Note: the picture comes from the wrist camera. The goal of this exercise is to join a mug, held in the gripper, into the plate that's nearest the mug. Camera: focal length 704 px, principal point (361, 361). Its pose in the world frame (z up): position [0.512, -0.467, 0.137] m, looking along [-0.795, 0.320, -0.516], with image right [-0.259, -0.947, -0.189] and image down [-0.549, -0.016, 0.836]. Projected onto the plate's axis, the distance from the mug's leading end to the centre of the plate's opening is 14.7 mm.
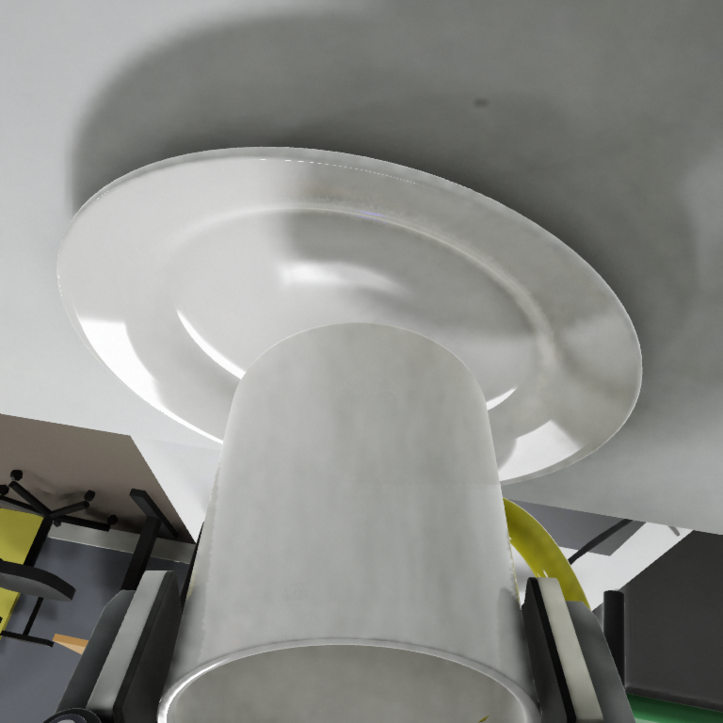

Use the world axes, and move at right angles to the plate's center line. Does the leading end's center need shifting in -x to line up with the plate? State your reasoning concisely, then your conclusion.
Move right ≈ -9.5 mm, along [-0.38, -0.92, 0.00]
Move away from the camera ≈ 1.7 mm, along [-0.92, 0.38, 0.00]
x: -9.5 × -0.38 + 1.7 × -0.92 = 2.0 mm
=> no

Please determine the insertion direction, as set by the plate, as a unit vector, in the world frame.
[0.00, 0.00, -1.00]

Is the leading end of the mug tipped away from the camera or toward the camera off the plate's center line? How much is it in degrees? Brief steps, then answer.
If it were straight, the mug would be seen about 63° from end-on
It's seen about 44° from end-on
Its rear end leans 63 - 44 = 19° toward the camera, so its leading end points away from the camera
=> away, 19°

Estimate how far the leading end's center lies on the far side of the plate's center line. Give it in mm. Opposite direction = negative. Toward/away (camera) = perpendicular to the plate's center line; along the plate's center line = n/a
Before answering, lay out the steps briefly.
Leading end at (359, 418), plate at (339, 375)
Gap along the axis ≈ 14.7 mm
Pushed straight in, it lands at (367, 379)
Its miss has a component of 2.5 px toward the camera
Scale that way ≈ 1.48 px/mm
Offset = 2.5 / 1.48 = 1.7 mm
=> -1.7

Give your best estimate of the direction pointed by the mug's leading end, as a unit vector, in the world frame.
[-0.27, 0.24, -0.93]

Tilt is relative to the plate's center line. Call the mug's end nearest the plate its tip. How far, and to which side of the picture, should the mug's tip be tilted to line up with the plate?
7° to the right

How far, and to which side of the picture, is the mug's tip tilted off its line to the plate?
7° to the left

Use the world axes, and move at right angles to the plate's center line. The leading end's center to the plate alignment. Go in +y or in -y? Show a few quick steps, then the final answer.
Move right ≈ -9.5 mm, along [-0.38, -0.92, 0.00]
Move away from the camera ≈ 1.7 mm, along [-0.92, 0.38, 0.00]
y: -9.5 × -0.92 + 1.7 × 0.38 = 9.4 mm
=> +y

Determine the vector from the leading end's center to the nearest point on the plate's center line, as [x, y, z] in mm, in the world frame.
[2.1, 9.5, 0.0]

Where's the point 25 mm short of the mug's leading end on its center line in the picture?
(357, 477)

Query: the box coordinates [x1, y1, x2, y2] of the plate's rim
[71, 170, 627, 486]

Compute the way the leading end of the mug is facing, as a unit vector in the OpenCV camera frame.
[0.02, -0.64, 0.77]

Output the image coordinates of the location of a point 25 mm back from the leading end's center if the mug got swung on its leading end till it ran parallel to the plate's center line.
(343, 490)

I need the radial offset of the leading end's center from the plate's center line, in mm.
9.7 mm
